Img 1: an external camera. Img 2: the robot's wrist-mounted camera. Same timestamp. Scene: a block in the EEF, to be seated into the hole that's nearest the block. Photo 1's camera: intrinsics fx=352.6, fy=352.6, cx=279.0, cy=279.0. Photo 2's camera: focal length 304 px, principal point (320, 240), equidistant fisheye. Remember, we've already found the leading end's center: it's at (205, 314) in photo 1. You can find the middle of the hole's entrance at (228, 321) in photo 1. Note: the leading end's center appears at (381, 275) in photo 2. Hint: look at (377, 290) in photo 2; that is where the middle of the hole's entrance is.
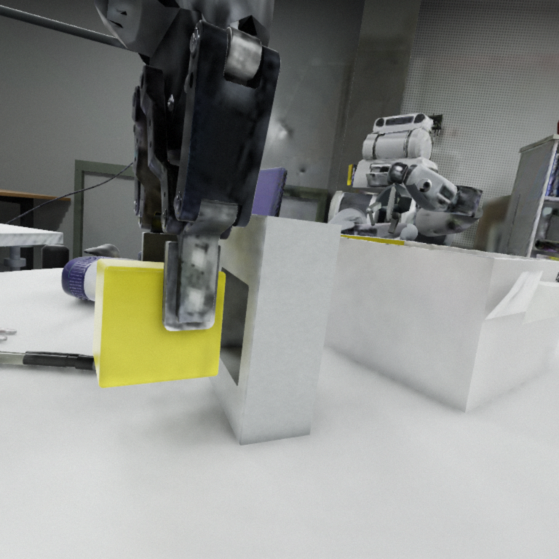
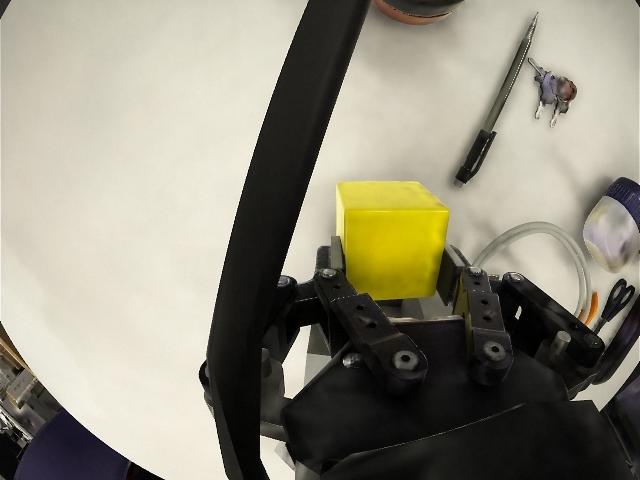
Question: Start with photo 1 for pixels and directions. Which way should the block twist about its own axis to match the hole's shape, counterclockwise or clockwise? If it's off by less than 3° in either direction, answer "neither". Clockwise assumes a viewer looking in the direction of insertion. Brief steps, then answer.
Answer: Across its leading end, its midline runs from (202, 360) to (209, 267)
Matched to the hole, that would run from (200, 358) to (210, 268)
So it's rolled about 6° counterclockwise
=> Clockwise
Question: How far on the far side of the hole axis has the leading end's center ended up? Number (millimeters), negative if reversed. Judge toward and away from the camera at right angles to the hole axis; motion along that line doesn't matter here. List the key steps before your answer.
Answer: Photo 1: leading end at (205, 314), hole at (228, 321)
Photo 2: leading end at (381, 275), hole at (377, 290)
Let g be the gap along the axis, d the offset away from photo 1's camera, and s the offset downward in photo 1
s ≈ -3.3 mm
In photo 1 it looks 12.1 mm out along the axis: 0.96 g + 0.28 d = 12.1
In photo 2 it looks 0.6 mm across the axis (right is positive): 0.87 d - 0.5 s = 0.6
Solving: g = 13.0 mm, d = -1.2 mm
=> -1.2
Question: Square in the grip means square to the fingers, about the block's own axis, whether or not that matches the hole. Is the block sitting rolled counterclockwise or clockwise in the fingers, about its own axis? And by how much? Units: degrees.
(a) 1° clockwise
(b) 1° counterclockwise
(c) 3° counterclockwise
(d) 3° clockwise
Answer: c
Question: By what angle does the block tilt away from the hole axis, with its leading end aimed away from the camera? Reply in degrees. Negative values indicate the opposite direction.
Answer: 7
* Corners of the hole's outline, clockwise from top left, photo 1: (221, 266), (249, 285), (237, 387), (213, 347)
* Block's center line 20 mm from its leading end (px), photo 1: (166, 315)
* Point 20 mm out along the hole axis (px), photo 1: (191, 321)
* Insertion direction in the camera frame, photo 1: [0.91, 0.04, 0.41]
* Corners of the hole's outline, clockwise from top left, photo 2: (336, 265), (409, 273), (425, 319), (334, 311)
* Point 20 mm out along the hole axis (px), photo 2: (383, 262)
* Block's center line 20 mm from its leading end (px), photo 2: (384, 245)
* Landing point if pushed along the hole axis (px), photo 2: (377, 293)
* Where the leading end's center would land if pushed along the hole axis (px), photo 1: (229, 314)
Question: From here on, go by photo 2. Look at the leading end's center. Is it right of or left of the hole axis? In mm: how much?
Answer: Right, 0.6 mm
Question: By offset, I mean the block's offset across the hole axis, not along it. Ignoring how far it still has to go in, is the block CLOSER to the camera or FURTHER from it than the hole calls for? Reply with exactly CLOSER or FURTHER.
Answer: CLOSER
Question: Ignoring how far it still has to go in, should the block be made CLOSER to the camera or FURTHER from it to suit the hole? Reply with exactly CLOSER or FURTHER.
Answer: FURTHER
